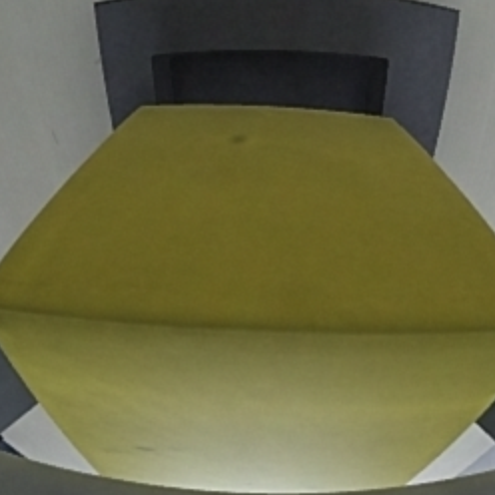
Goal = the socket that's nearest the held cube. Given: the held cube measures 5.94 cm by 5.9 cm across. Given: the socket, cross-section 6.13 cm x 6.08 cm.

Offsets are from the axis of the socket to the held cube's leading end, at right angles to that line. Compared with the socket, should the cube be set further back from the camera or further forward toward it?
Further forward
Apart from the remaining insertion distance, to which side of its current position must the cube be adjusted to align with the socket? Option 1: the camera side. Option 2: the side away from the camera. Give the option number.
1
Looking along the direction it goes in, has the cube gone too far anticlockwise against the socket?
No
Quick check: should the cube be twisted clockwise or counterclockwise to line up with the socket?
counterclockwise
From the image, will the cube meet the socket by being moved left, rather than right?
No
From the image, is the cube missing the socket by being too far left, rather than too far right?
Yes
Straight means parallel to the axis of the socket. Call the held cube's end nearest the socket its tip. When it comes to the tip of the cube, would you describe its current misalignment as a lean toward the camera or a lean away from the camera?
Away
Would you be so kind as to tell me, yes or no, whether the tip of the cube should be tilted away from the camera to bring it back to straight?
No
